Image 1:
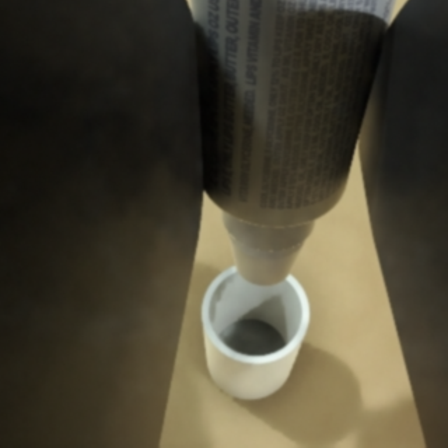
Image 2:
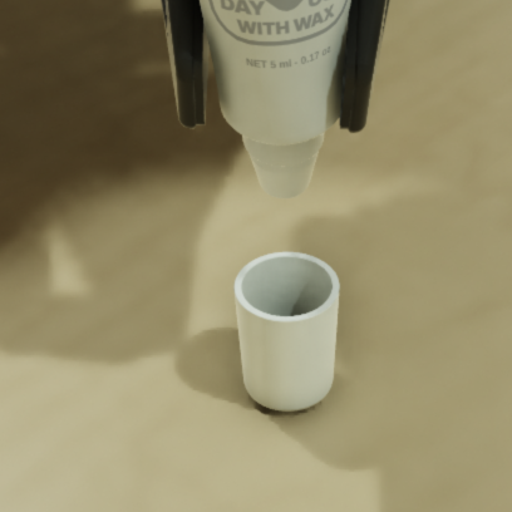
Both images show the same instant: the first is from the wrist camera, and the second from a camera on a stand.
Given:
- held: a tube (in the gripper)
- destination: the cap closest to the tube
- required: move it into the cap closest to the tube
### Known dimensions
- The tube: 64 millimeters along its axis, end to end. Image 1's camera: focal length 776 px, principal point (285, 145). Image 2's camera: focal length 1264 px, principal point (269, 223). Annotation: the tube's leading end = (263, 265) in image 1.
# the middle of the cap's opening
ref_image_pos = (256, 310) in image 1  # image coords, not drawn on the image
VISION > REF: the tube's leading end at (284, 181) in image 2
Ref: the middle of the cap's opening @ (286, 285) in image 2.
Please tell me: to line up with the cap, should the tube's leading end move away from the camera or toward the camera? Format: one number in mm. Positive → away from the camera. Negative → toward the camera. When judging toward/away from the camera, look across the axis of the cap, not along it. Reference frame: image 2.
-1.5
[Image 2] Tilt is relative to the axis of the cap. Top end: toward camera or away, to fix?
away
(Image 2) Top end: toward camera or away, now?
toward
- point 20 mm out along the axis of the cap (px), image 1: (266, 243)
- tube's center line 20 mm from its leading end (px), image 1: (277, 143)
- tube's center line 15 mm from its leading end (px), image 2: (281, 103)
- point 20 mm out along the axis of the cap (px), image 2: (283, 172)
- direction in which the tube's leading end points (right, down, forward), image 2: [0.04, 0.63, 0.78]
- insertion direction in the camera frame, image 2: [0.03, 0.78, 0.62]
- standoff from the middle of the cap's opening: 17.2 mm
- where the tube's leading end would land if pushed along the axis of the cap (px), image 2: (287, 278)
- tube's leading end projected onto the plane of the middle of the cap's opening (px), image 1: (254, 321)
